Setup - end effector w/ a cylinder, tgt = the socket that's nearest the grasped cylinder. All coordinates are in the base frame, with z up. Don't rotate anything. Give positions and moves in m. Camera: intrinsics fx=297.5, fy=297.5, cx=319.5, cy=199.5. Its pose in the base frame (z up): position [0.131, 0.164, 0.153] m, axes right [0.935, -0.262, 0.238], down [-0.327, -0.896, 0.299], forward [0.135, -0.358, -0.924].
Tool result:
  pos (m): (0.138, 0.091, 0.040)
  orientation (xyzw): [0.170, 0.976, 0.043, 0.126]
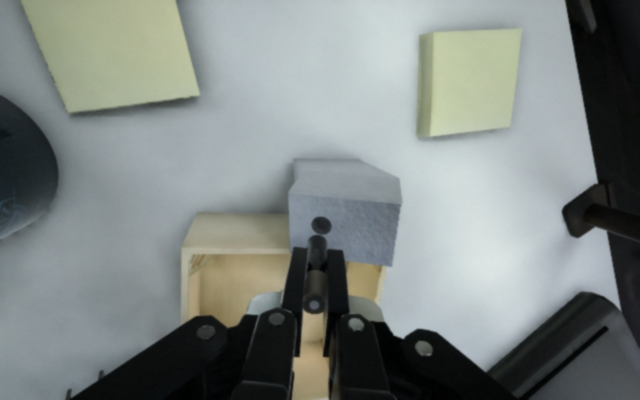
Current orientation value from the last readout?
[0.170, 0.976, 0.043, 0.126]
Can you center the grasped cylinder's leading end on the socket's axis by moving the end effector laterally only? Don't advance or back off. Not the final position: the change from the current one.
(0.001, 0.003, 0.000)
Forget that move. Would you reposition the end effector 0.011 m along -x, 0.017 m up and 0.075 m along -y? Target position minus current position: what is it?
(-0.011, -0.075, 0.017)
